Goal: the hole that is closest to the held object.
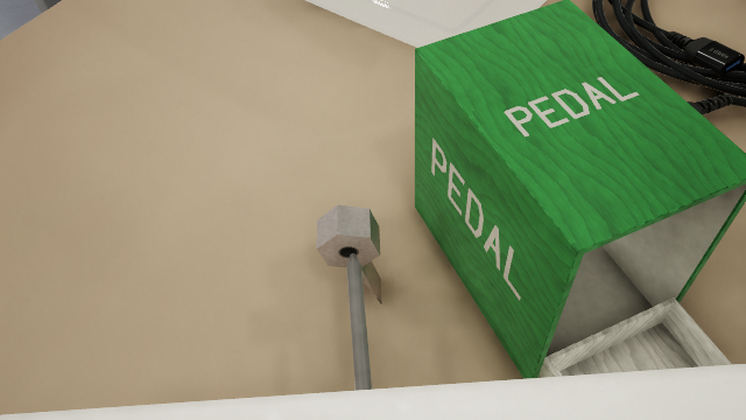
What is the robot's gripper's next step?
Tilt the held object's rear end 3 deg left, pivoting on its leading end. Shift the held object 1.7 mm left and 2.3 mm away from the camera. Then slide it straight in.
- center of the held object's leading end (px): x=352, y=254
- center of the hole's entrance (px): x=348, y=252
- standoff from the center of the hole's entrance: 2.6 mm
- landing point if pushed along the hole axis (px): x=352, y=249
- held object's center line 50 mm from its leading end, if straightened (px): x=354, y=368
